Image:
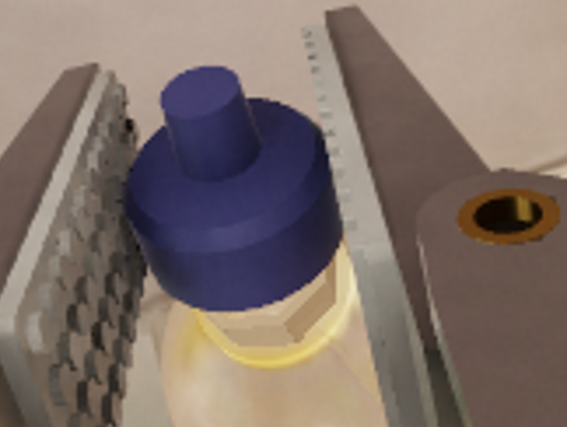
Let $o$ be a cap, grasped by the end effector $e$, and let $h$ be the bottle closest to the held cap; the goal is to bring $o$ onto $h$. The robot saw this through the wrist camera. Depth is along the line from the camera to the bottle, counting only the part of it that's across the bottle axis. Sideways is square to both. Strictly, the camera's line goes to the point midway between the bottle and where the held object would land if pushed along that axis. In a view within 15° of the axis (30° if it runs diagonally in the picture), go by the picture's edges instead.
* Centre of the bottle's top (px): (256, 257)
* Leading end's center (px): (244, 229)
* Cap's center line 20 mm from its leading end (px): (204, 104)
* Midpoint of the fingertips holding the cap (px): (229, 126)
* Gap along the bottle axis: 6.8 mm
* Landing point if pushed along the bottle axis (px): (259, 253)
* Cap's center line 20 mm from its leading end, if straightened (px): (192, 143)
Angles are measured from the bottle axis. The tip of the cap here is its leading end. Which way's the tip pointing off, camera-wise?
Toward the camera.
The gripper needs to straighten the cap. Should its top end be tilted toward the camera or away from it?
toward
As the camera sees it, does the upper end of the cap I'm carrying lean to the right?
Yes
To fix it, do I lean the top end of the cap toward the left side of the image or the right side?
Left side
